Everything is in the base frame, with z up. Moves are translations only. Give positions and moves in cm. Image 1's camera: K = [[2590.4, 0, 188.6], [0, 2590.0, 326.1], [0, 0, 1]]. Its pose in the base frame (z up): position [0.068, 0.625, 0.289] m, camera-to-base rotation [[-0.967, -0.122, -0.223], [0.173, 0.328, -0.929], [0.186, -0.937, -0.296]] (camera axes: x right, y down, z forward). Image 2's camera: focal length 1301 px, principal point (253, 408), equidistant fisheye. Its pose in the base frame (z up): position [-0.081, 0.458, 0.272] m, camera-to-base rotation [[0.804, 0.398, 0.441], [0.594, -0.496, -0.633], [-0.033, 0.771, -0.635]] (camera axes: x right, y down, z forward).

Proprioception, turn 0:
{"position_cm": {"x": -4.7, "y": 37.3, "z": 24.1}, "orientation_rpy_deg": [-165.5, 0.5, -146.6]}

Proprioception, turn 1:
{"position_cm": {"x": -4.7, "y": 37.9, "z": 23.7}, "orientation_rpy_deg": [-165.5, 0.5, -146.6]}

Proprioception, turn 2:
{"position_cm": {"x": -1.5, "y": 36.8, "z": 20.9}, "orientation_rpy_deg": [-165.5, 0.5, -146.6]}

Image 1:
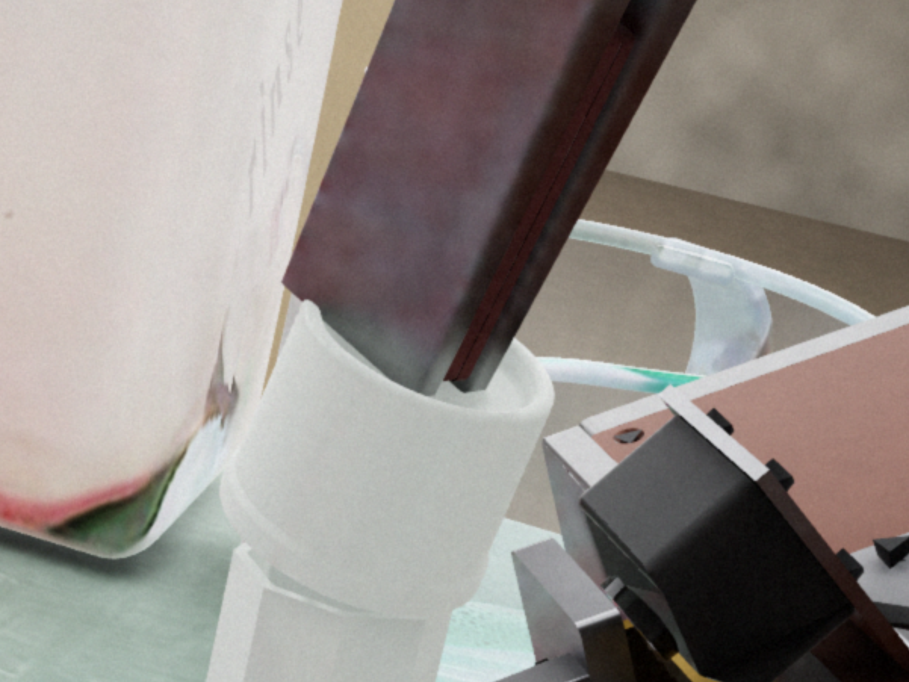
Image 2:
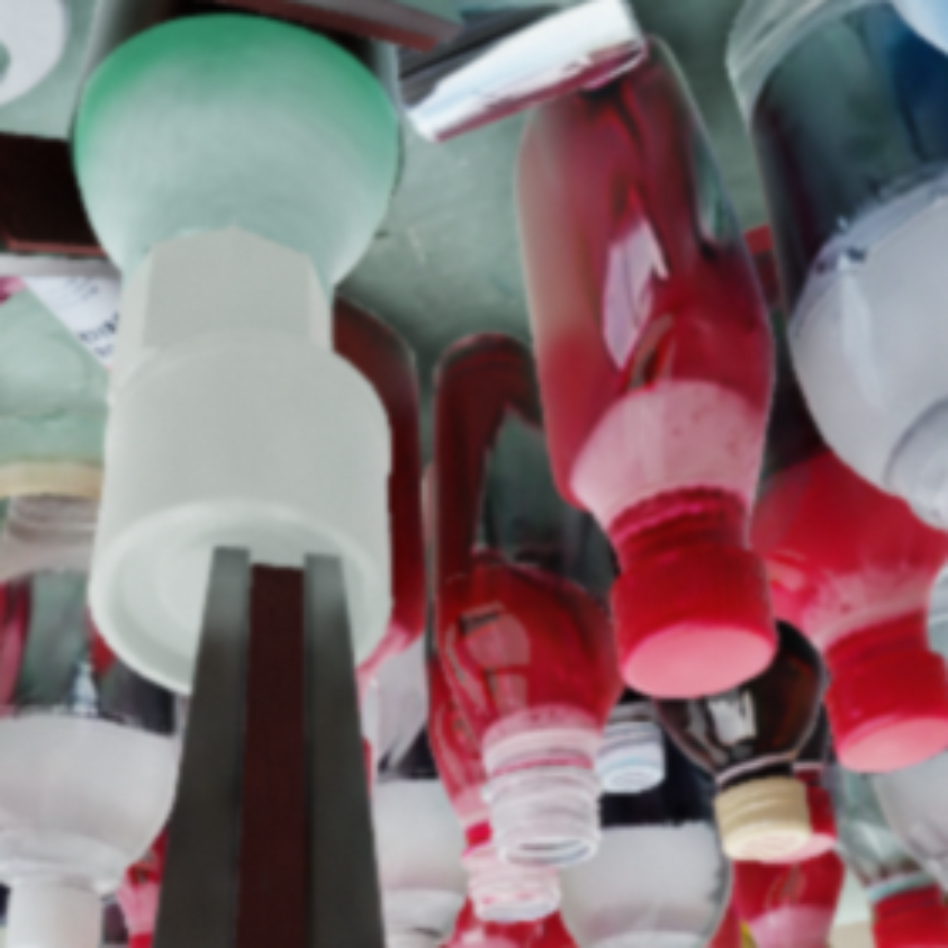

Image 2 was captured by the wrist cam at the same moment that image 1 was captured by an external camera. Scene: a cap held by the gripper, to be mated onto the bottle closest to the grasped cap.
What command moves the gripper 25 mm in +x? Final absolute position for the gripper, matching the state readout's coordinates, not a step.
{"x": 1.0, "y": 36.8, "z": 20.9}
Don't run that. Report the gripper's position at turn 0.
{"x": -4.7, "y": 37.3, "z": 24.1}
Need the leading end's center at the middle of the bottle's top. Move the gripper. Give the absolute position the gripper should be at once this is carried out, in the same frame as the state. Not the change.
{"x": -1.7, "y": 36.5, "z": 20.4}
